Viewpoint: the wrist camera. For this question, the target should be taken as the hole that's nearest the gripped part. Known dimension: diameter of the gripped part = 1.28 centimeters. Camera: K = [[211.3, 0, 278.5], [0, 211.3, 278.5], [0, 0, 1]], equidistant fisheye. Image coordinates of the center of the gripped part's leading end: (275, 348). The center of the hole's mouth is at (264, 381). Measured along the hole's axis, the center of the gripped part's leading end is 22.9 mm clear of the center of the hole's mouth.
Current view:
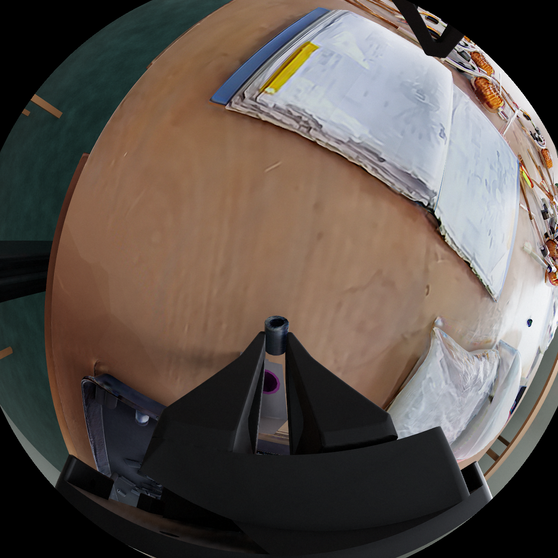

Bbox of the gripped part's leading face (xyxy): [264, 341, 286, 356]
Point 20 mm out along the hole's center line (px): (276, 360)
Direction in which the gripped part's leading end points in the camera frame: [-0.04, 0.91, 0.41]
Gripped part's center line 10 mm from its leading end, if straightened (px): (282, 335)
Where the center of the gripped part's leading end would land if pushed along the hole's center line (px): (262, 372)
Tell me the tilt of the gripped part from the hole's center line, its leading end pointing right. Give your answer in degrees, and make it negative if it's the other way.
17.7
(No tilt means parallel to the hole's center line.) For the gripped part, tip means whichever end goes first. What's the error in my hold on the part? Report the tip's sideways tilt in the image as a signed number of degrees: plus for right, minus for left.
17.7°
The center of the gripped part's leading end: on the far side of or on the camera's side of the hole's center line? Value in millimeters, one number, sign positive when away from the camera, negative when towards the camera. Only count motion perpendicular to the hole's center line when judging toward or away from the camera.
5
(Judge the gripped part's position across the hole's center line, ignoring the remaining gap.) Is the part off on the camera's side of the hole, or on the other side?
the other side
